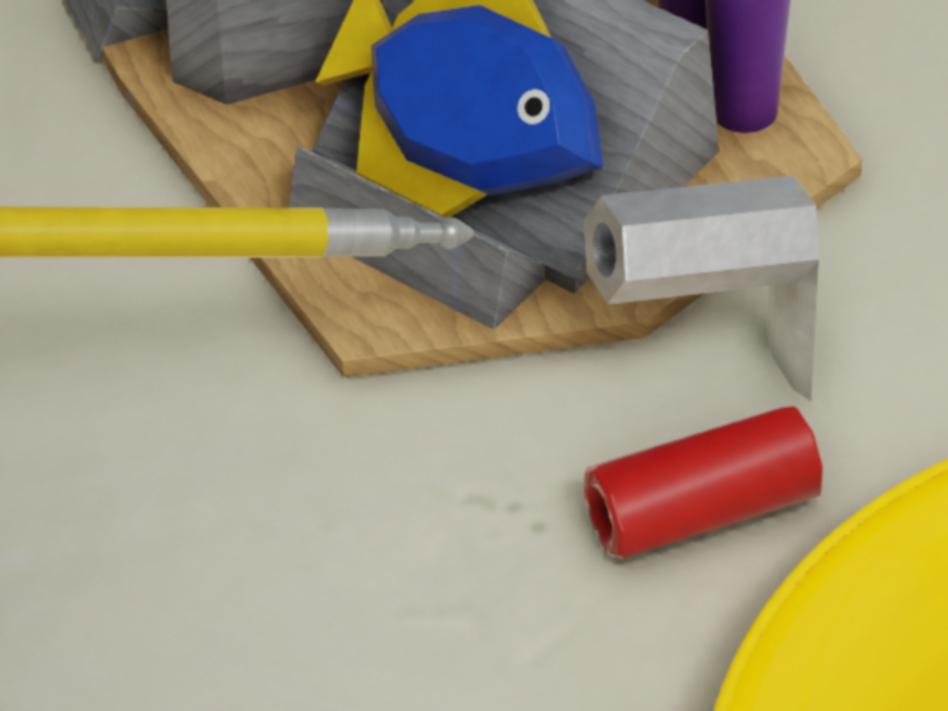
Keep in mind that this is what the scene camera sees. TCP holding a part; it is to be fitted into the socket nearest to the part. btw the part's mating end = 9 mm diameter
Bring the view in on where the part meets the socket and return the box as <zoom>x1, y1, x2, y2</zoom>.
<zoom>370, 40, 750, 420</zoom>
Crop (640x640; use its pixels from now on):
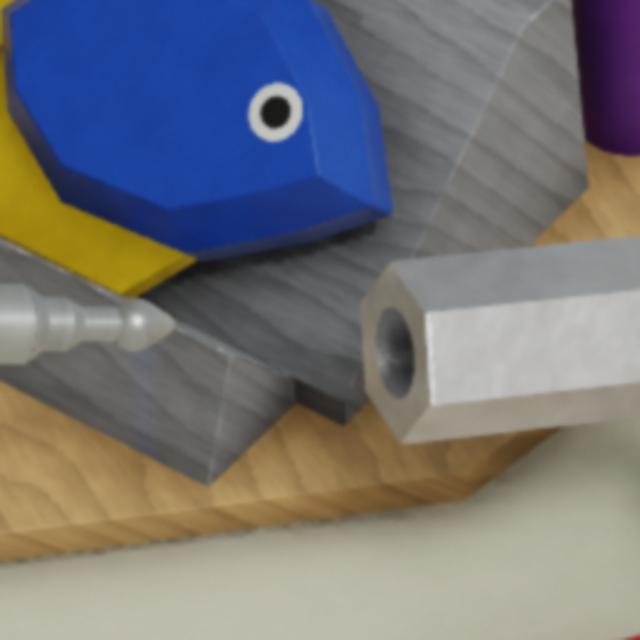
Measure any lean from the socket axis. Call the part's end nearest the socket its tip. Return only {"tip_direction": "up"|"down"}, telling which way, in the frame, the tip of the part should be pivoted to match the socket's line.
{"tip_direction": "up"}
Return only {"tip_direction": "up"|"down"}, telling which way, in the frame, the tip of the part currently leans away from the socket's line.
{"tip_direction": "down"}
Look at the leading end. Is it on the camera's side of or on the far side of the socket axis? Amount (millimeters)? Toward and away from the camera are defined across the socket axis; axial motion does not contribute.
Far side, 6.7 mm
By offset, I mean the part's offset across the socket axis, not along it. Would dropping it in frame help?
Yes
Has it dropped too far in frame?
No
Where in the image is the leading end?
(172, 324)
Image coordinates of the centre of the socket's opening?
(394, 353)
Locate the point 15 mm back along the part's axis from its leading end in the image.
(46, 324)
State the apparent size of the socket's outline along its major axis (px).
92 px
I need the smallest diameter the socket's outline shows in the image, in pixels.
38 px
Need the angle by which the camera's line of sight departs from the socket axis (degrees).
66°
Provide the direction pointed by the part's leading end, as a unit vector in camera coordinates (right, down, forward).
[0.94, -0.01, 0.35]
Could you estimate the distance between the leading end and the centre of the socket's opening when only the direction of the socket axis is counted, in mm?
23.8 mm
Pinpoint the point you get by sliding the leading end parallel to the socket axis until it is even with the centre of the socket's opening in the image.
(365, 303)
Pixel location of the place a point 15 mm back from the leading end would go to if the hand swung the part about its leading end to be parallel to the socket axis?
(48, 337)
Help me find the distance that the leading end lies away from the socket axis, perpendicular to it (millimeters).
8.9 mm
